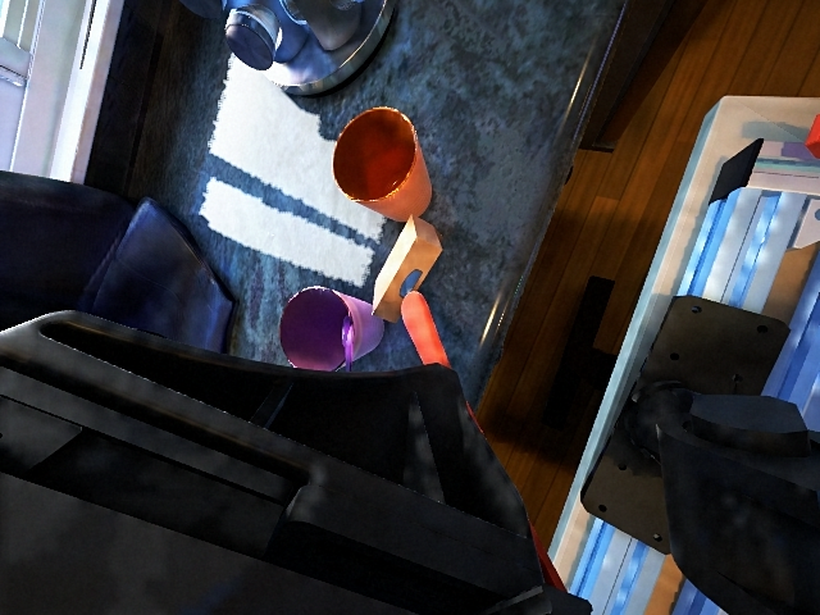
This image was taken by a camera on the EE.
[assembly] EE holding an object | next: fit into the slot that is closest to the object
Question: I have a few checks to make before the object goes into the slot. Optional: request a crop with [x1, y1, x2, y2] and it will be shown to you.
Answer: [350, 230, 490, 370]
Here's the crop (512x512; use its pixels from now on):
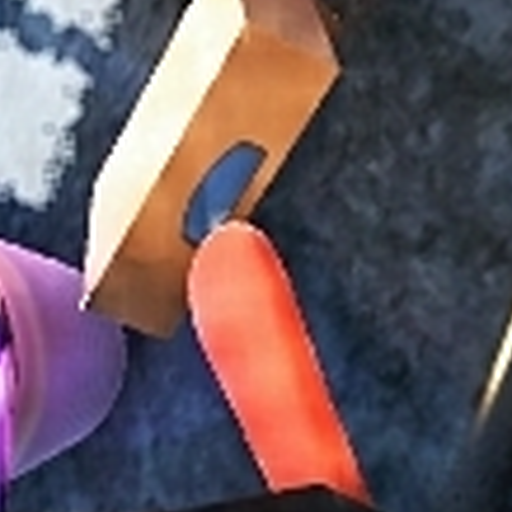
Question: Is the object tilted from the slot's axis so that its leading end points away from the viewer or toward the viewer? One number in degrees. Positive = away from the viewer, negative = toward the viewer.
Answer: -2
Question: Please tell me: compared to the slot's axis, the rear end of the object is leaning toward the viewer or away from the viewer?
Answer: Away
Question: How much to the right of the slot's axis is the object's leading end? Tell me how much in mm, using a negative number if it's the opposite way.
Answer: -1.8
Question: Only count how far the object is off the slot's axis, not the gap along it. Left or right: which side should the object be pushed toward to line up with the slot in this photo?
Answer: right
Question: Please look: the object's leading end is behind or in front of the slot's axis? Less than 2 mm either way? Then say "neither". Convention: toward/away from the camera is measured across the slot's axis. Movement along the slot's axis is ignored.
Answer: neither
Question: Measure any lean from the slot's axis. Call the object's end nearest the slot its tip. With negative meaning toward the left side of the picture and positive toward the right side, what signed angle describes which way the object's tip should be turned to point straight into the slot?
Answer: +11°
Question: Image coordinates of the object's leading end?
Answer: [214, 249]
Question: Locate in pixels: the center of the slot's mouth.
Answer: [217, 194]
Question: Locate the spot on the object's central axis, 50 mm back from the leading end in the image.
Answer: [292, 425]
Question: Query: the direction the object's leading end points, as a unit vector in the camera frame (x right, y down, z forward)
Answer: [-0.24, -0.56, 0.79]
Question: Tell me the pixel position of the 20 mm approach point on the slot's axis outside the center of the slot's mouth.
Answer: [223, 245]
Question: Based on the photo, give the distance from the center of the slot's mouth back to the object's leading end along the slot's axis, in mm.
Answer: 20.1 mm
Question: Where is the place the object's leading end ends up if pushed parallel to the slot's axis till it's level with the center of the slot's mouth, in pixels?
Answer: [209, 198]
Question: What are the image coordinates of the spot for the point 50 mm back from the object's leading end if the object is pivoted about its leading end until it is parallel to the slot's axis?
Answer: [230, 425]
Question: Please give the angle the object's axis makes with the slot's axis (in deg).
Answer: 11 degrees
